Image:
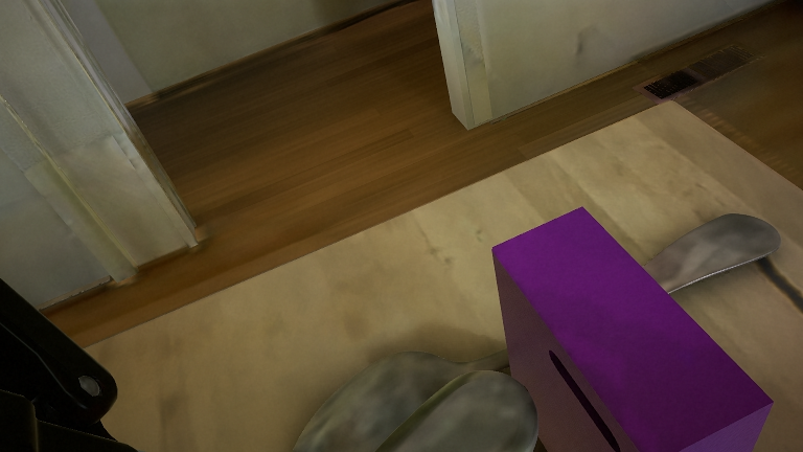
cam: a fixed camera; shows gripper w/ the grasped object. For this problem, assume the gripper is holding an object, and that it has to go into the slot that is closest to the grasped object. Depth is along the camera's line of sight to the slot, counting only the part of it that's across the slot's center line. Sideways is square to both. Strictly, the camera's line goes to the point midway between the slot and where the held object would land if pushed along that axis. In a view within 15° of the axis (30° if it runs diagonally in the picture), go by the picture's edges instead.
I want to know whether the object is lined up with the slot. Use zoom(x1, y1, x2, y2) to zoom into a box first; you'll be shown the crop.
zoom(400, 192, 660, 452)
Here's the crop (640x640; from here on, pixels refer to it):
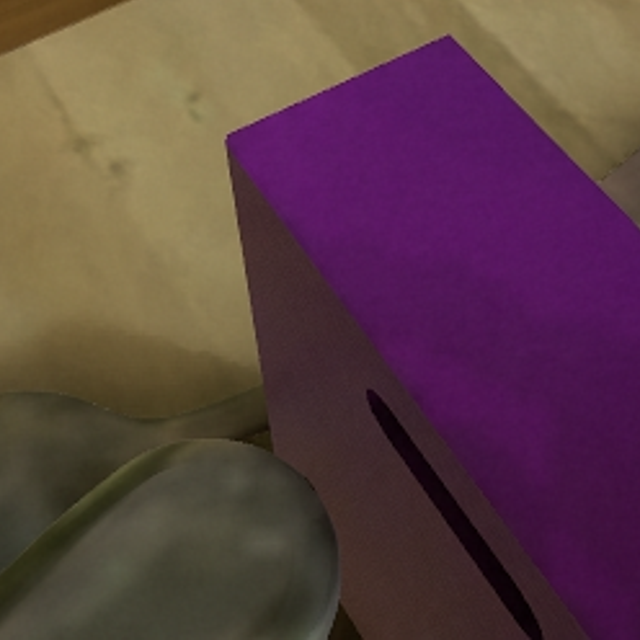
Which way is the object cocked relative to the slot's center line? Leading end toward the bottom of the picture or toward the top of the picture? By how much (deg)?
11° up
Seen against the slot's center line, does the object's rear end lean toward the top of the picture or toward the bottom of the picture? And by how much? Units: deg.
11° down
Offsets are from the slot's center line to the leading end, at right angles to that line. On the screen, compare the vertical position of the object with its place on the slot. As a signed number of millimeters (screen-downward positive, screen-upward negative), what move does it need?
+6.9 mm
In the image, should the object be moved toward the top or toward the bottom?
Bottom
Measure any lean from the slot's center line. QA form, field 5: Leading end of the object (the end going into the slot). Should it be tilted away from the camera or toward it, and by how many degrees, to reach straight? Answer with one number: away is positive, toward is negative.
6°
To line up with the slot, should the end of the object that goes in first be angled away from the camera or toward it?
away
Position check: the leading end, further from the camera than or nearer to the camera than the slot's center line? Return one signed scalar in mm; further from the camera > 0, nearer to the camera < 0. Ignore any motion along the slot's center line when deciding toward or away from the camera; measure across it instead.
6.9
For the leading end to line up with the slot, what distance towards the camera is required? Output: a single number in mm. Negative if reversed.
6.9
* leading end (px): x=311, y=485
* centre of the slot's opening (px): x=448, y=508
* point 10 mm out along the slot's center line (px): x=348, y=558
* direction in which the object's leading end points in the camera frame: [0.81, -0.58, 0.08]
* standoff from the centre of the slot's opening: 8.5 mm
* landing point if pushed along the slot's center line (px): x=392, y=445
